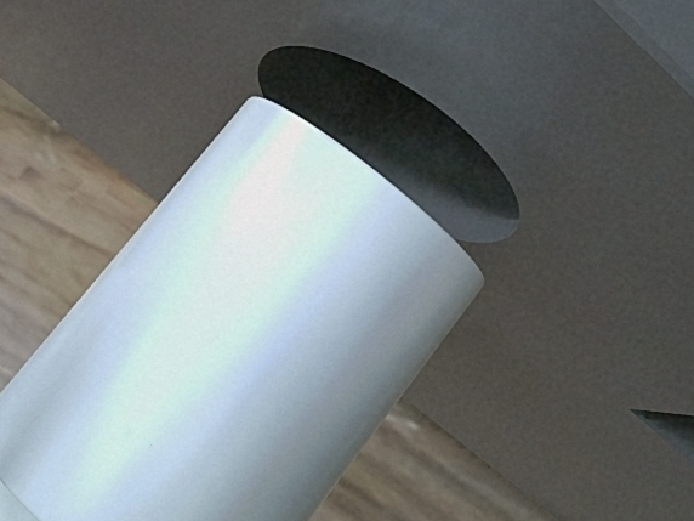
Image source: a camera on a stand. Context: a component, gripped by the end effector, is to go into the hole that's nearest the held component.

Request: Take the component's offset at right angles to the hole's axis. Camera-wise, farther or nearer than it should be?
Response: Nearer
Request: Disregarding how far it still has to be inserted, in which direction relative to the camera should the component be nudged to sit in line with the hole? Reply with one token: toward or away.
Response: away
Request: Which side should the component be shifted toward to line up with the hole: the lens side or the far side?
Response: the far side
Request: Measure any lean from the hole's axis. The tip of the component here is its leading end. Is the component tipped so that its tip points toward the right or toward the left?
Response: Its tip points toward the right.
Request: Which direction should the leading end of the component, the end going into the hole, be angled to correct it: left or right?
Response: left
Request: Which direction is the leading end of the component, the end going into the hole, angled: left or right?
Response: right
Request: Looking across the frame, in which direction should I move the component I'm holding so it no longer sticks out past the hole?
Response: To the left.
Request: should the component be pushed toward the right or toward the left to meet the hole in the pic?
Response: toward the left
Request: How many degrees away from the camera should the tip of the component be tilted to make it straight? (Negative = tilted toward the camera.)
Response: 12°
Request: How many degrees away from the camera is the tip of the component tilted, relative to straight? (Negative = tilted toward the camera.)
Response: -12°
